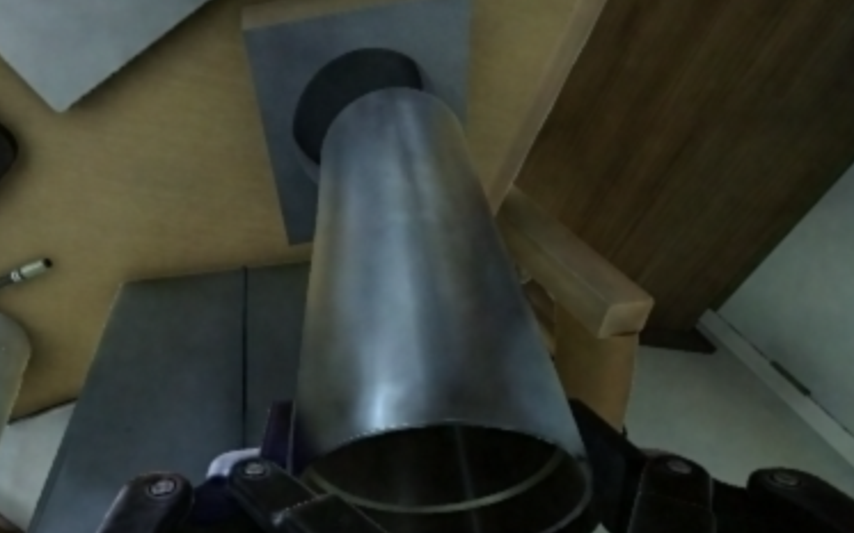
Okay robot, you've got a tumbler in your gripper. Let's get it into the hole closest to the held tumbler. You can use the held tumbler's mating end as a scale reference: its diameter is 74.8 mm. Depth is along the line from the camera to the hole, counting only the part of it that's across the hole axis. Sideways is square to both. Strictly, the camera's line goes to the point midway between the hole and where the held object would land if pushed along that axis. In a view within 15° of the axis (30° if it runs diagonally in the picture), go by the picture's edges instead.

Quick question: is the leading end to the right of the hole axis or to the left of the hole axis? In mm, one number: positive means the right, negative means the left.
4.5
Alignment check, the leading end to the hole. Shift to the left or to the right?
Left
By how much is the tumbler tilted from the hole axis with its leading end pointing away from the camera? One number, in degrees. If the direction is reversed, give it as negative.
0
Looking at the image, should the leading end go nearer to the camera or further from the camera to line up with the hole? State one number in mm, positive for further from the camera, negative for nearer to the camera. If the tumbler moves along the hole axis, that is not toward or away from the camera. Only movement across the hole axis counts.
-14.1
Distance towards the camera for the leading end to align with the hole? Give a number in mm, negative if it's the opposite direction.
14.1
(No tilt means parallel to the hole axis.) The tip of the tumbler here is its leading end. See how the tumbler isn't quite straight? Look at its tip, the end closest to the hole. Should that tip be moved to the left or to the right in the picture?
Left
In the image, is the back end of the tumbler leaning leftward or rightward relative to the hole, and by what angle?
Leftward, 10°
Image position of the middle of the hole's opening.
(367, 130)
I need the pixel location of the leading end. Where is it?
(392, 158)
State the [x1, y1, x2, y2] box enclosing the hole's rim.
[293, 48, 440, 198]
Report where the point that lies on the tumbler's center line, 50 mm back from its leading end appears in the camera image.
(398, 212)
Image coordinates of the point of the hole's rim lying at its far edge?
(398, 188)
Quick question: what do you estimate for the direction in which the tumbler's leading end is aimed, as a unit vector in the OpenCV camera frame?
[0.03, -0.71, 0.70]
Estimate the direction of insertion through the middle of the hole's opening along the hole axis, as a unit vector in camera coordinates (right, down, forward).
[-0.12, -0.64, 0.76]
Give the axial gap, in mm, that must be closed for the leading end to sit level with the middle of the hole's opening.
Hard to tell at this size: roughly 0 to 22 mm. A closer look would settle it.
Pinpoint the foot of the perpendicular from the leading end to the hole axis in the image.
(372, 140)
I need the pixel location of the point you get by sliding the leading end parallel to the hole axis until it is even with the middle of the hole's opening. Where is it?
(386, 147)
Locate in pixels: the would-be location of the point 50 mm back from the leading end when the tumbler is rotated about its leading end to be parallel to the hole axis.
(416, 202)
